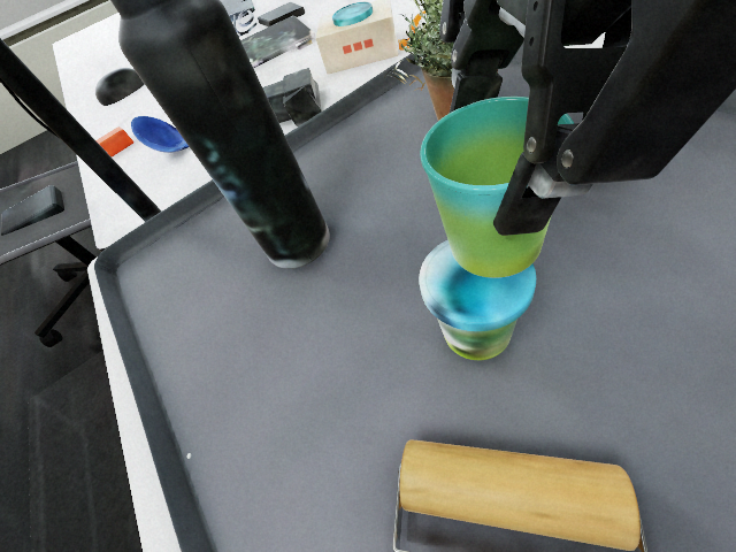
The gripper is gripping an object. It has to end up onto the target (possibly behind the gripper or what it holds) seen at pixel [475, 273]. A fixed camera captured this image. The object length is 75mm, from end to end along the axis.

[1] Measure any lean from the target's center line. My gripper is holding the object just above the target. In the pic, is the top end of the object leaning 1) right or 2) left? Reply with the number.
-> 2

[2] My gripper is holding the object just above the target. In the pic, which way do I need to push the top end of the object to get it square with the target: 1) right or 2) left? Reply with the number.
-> 1

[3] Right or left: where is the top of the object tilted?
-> left

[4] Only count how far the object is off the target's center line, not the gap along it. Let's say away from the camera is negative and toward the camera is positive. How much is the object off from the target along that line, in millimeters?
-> -9 mm

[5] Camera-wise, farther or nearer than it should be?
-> Farther

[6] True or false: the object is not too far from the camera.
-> False

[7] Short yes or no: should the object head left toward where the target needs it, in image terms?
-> Yes
